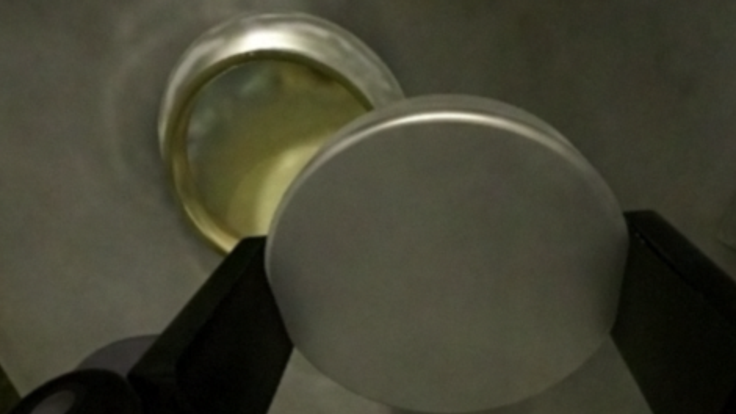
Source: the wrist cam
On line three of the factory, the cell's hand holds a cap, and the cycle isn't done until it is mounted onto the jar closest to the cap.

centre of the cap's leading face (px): [440, 263]
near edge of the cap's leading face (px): [445, 93]
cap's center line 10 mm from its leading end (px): [440, 291]
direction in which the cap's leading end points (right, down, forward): [0.08, -0.56, 0.82]
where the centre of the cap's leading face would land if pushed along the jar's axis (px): [412, 206]
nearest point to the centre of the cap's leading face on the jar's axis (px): [261, 230]
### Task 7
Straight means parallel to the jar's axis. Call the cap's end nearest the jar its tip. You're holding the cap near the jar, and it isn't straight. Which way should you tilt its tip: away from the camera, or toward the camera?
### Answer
away
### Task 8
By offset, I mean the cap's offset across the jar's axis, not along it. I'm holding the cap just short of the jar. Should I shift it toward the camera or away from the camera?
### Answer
I should shift it toward the camera.
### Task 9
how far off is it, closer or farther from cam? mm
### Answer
farther, 9.7 mm
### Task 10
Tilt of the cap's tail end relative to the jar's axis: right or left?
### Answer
left
